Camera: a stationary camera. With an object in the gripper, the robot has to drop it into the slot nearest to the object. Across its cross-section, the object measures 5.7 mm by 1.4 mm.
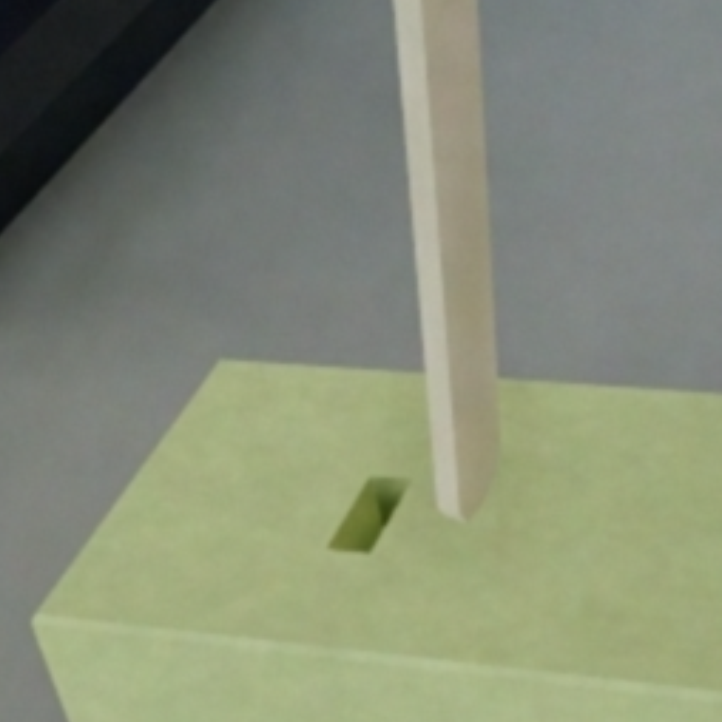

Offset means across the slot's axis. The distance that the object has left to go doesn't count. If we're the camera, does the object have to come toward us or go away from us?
away from us

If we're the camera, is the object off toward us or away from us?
toward us

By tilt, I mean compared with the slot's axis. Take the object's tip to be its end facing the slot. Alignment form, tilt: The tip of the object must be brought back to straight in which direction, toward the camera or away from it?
The tip must be brought back 13° toward the camera.

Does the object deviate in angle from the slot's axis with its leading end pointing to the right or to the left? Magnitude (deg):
5° left

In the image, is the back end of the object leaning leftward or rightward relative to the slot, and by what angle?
Rightward, 5°
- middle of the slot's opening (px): (370, 513)
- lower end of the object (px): (471, 502)
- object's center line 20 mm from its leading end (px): (454, 256)
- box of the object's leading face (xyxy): [442, 469, 499, 535]
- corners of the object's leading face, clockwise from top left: (477, 469), (499, 476), (464, 535), (442, 528)
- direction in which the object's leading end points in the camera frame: [0.00, 0.70, 0.72]
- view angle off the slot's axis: 53°
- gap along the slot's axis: 5 mm
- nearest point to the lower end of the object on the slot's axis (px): (353, 448)
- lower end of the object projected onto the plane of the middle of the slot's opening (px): (486, 569)
